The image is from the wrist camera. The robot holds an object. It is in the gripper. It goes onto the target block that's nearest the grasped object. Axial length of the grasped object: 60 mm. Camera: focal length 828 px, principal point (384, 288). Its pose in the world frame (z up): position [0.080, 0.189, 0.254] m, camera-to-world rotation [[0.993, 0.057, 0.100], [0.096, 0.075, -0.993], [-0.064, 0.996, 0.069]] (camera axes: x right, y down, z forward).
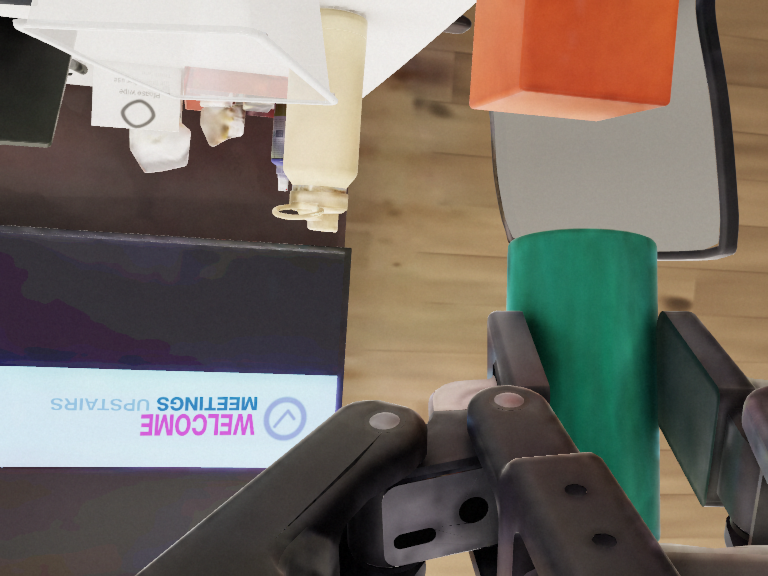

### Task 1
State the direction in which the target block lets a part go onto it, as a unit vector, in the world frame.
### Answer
[0.00, 0.00, -1.00]
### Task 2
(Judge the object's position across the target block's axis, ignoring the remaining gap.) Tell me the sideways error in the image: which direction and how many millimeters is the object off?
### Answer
Right, 5.7 mm
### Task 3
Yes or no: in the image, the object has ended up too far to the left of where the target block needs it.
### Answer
No
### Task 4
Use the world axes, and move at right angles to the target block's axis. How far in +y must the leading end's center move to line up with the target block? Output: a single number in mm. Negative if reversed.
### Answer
9.8
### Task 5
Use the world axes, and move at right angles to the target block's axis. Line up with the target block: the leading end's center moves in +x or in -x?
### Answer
-x
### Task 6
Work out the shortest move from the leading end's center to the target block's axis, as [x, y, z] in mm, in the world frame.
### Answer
[-9.2, 9.8, 0.0]
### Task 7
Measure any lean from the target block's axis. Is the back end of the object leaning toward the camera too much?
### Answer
Yes
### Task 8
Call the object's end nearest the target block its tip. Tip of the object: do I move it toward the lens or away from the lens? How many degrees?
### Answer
Toward the lens, 12°
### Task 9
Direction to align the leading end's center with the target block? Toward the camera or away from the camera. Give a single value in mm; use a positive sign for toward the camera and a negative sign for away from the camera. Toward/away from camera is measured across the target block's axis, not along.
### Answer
12.1
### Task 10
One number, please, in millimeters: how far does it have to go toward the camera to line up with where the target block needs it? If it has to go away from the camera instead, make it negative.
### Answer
+12.1 mm
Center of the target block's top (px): (562, 108)
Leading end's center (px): (580, 243)
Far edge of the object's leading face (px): (579, 257)
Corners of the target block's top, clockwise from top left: (467, 110), (518, 89), (672, 106), (598, 123)
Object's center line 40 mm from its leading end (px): (580, 434)
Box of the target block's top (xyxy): [467, 89, 672, 123]
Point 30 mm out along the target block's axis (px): (550, 260)
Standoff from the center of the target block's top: 26.2 mm
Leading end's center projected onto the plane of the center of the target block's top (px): (590, 118)
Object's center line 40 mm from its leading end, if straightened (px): (565, 428)
